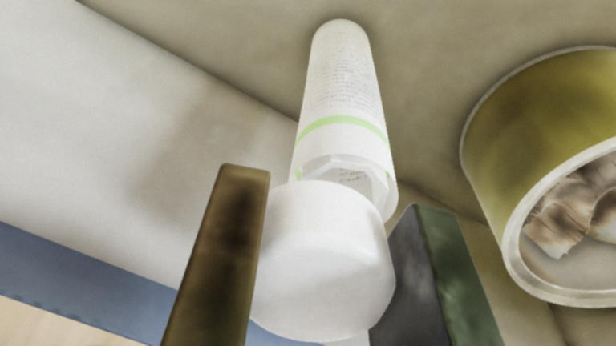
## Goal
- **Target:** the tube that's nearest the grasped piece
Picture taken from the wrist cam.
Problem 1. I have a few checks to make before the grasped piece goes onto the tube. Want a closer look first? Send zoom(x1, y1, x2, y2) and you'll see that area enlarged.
zoom(110, 26, 430, 346)
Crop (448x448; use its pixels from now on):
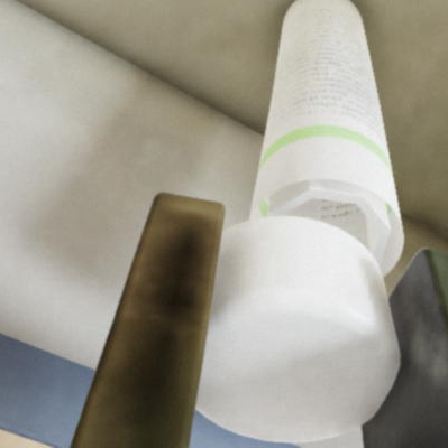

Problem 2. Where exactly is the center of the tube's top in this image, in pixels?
(324, 241)

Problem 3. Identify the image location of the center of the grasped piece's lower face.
(286, 292)

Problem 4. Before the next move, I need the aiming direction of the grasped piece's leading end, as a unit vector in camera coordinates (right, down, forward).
[0.01, -0.55, 0.84]

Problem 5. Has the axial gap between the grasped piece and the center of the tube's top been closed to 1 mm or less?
No

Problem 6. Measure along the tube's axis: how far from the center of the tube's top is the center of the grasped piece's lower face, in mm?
14 mm

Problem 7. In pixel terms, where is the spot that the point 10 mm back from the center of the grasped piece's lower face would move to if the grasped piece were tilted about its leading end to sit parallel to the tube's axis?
(282, 357)

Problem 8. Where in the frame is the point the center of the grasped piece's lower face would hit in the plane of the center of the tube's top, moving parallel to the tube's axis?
(290, 222)

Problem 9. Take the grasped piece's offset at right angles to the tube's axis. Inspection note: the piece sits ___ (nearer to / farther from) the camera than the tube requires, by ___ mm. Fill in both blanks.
Nearer to, 4 mm

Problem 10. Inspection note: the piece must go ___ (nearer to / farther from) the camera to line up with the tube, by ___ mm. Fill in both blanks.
Farther from, 4 mm

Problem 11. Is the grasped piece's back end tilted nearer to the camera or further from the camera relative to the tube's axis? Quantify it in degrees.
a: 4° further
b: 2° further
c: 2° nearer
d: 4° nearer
d

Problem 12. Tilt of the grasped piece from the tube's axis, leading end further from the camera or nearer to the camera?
Further

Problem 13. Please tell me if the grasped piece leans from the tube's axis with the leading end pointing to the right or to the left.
Left
